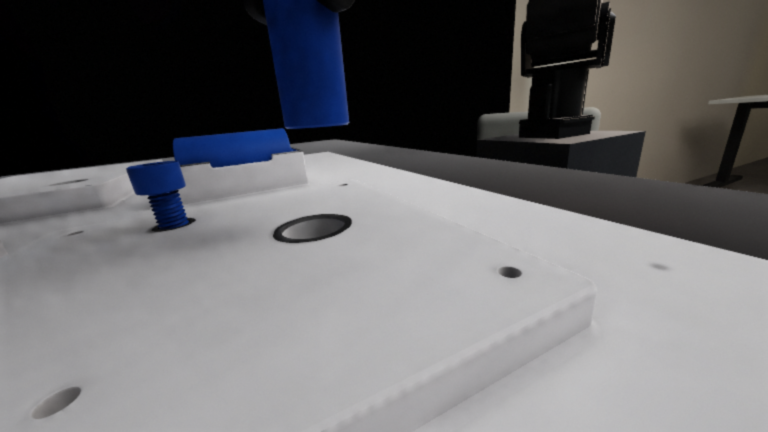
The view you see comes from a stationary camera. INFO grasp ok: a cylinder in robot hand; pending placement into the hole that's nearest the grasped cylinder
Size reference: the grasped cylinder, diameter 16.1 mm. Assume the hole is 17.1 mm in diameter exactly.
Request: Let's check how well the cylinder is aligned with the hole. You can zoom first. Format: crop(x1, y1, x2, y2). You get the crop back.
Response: crop(130, 0, 500, 370)
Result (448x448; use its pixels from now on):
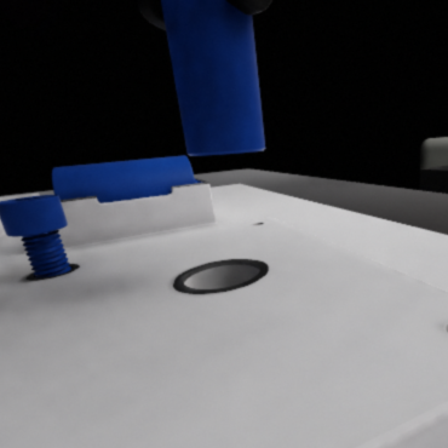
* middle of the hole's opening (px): (222, 274)
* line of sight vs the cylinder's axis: 88.9 deg
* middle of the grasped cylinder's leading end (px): (227, 153)
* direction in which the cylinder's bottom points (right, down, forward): [0.07, 0.94, 0.33]
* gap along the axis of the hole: 26 mm
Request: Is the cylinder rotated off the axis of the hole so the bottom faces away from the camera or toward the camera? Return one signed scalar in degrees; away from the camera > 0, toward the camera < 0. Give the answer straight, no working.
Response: 0.5
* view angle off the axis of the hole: 70.8 deg
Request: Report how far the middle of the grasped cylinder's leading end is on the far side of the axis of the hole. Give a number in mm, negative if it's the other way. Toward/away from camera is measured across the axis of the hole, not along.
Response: 2
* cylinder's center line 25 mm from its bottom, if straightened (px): (206, 14)
